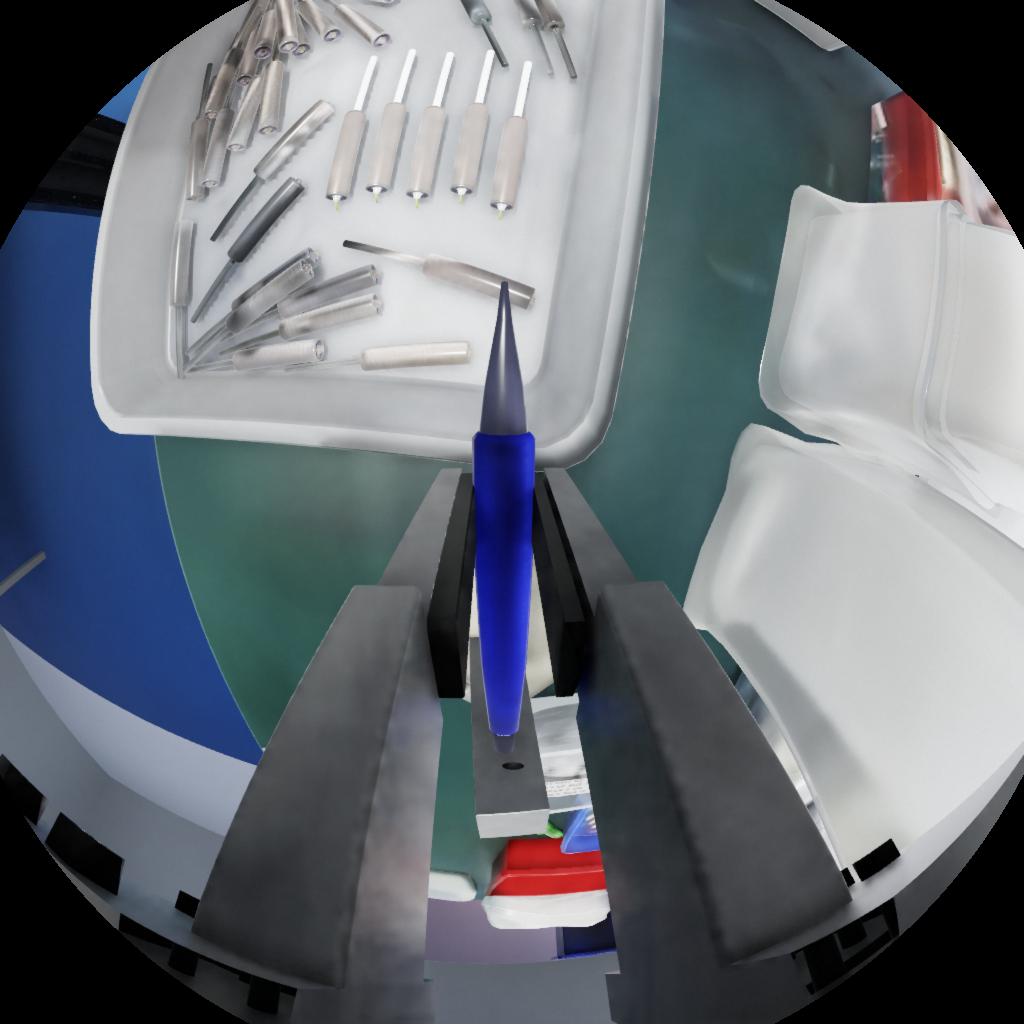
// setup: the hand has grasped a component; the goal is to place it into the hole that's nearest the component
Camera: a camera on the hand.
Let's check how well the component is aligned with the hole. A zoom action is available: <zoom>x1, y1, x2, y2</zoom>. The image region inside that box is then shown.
<zoom>440, 680, 550, 790</zoom>
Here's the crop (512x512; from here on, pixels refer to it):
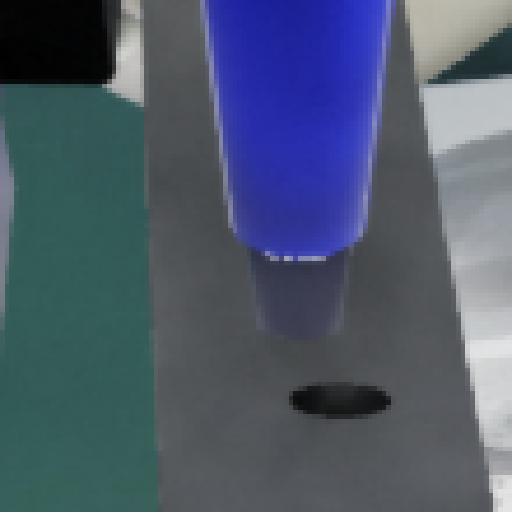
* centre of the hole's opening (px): (340, 400)
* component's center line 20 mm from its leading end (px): (298, 229)
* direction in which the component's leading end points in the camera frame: [-0.01, 0.85, 0.52]
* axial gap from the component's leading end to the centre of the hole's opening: 10.7 mm
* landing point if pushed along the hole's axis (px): (300, 395)
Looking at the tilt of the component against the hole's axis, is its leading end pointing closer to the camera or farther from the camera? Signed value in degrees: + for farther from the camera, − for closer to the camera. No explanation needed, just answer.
7
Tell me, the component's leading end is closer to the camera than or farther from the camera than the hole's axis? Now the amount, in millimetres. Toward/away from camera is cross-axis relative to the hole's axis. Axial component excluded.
0.5 mm farther
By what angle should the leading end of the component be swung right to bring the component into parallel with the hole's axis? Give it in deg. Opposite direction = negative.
1
